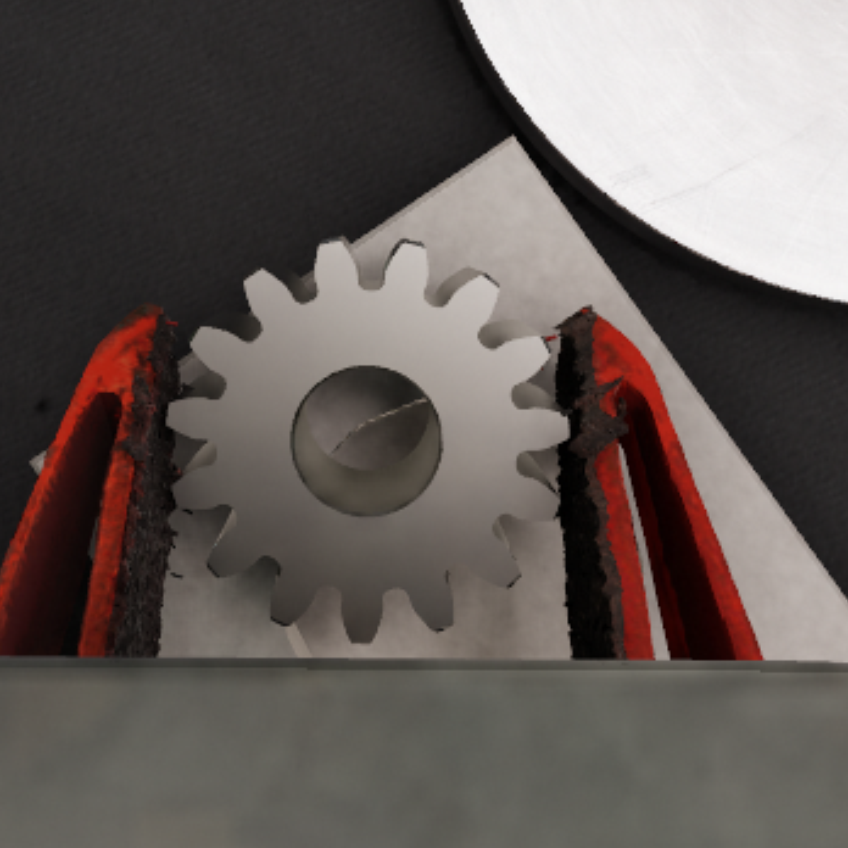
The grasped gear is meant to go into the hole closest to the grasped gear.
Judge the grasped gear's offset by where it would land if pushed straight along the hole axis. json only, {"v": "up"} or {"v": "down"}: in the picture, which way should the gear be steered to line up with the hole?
{"v": "down"}
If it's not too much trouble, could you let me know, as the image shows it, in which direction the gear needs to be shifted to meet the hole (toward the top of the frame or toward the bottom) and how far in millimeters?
Toward the bottom of the frame, 20.8 mm
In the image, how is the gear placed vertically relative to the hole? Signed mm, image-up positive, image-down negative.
+20.8 mm
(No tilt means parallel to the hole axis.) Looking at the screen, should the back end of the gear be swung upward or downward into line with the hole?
upward
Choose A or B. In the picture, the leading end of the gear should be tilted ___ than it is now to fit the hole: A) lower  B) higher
A
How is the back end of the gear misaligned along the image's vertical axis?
Tilted down
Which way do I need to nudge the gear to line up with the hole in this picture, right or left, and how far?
Right, 11.5 mm
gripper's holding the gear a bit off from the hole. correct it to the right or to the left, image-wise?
to the right
